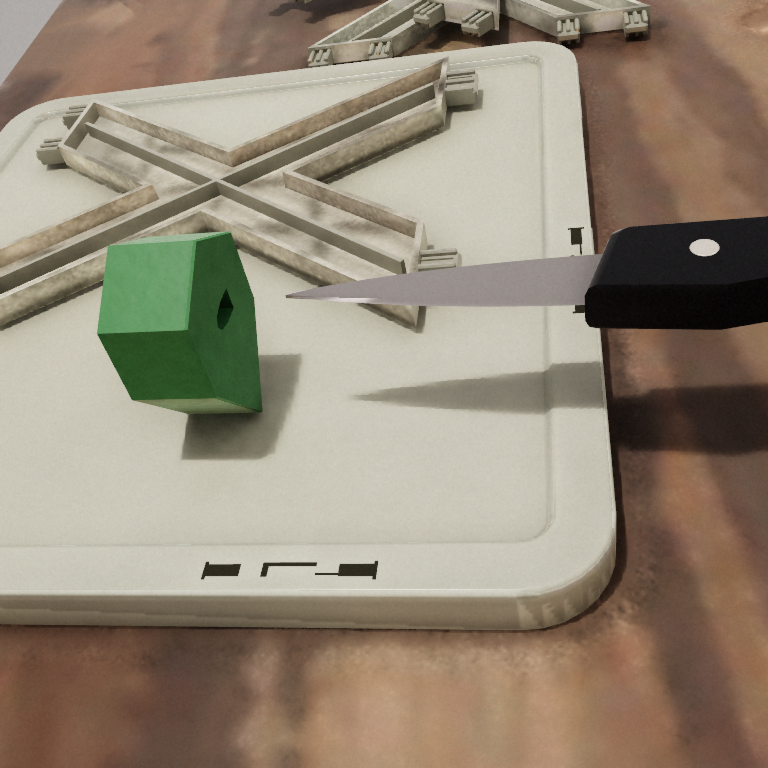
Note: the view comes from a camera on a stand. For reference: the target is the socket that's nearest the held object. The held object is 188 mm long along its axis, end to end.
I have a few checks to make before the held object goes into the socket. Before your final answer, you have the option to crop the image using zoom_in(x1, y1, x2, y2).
zoom_in(160, 180, 460, 480)
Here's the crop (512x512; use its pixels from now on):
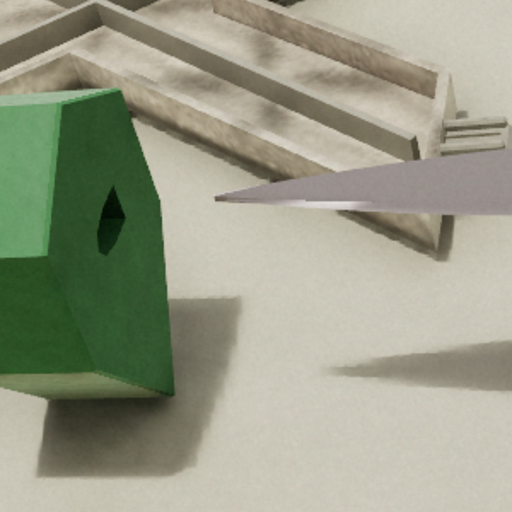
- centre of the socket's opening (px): (109, 226)
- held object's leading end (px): (214, 198)
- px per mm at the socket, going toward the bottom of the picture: 7.4
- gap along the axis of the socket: 15.4 mm
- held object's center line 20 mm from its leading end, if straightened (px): (360, 191)
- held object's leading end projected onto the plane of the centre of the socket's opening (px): (106, 203)

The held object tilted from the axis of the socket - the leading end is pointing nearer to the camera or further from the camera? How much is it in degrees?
0°

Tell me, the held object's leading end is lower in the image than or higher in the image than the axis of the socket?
higher
